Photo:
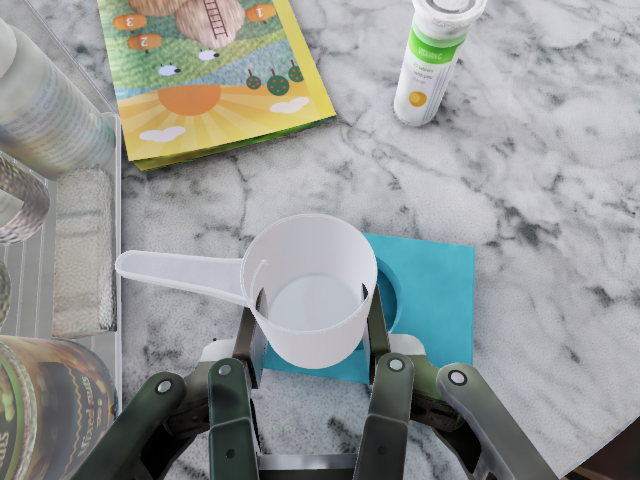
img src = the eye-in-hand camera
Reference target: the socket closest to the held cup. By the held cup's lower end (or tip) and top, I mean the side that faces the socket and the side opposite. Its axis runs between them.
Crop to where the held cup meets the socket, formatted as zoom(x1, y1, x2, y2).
zoom(150, 170, 460, 480)
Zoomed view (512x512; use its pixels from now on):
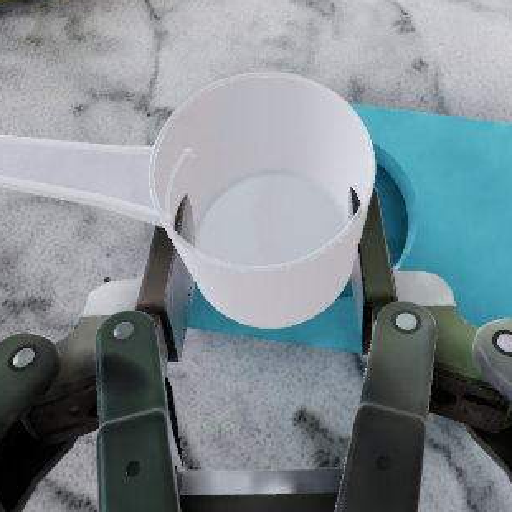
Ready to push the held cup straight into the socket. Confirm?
Not yet. Tilt the held cup's top 14° toward the bottom of the picture, pivoting on its lower end. Move the held cup 17.4 mm right and 11.5 mm toward the top of the picture. Then guide it straight in.
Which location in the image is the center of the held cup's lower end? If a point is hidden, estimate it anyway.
(272, 245)
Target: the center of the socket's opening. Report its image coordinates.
(333, 212)
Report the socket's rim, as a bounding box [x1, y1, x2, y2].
[250, 132, 417, 297]
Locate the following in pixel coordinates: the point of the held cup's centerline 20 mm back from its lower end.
(268, 215)
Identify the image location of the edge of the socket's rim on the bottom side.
(335, 298)
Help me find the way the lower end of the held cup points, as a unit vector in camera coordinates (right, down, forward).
[0.04, 0.53, 0.85]
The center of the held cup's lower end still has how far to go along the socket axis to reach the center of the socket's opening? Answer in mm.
Can't tell exactly when looking along the axis: about 7 to 28 mm. A side view would help.
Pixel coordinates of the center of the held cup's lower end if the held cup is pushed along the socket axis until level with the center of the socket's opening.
(274, 251)
